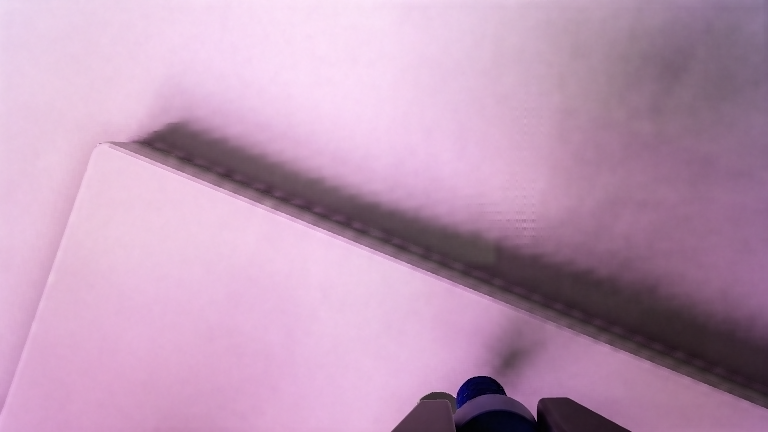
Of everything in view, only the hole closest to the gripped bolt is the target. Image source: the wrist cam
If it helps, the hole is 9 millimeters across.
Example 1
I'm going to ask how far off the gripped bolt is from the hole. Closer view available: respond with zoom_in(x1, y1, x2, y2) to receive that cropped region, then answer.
zoom_in(360, 212, 580, 432)
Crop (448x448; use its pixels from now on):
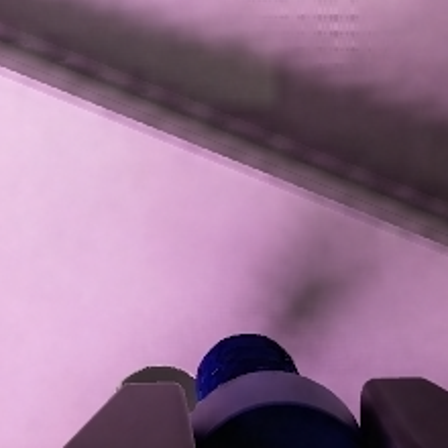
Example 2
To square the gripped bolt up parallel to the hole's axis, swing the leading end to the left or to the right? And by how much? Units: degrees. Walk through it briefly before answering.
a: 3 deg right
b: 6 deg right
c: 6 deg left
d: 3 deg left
Leading end at [246, 382]
10 mm back along its center line: [256, 417]
If it were straight, that would be at [249, 422]
The difference has a component of 7.4 px to the right
At about 13.61 px/mm, that's 7.4 / 13.61 = 0.5 mm
Its tail end leans asin(0.5 / 10) = 3° that way, so its leading end points to the left
Final answer: a
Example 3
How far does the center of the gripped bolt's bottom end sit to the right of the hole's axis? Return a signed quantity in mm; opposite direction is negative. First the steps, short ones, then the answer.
Leading end at [246, 382], hole at [161, 419]
Gap along the axis ≈ 6.7 mm
Pushed straight in, it lands at [245, 358]
Its miss has a component of 81.9 px to the right
Scale that way ≈ 11.86 px/mm
Offset = 81.9 / 11.86 = 6.9 mm
Final answer: 6.9
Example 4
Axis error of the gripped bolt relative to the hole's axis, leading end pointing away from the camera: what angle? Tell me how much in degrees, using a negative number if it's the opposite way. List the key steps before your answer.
If it were straight, the gripped bolt would be seen about 17° from end-on
It's seen about 15° from end-on
Its tail end leans 17 - 15 = 2° nearer to the camera, so its leading end points further from the camera
Final answer: 2
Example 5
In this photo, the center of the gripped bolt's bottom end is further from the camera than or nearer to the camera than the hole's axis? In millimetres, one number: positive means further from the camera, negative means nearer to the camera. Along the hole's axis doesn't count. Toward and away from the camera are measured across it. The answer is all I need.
-5.6
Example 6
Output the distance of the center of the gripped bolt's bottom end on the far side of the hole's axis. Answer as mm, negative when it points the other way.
-5.6
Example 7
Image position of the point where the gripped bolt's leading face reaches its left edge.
[194, 380]
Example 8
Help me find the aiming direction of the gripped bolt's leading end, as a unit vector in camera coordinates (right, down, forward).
[0.05, -0.03, 1.00]
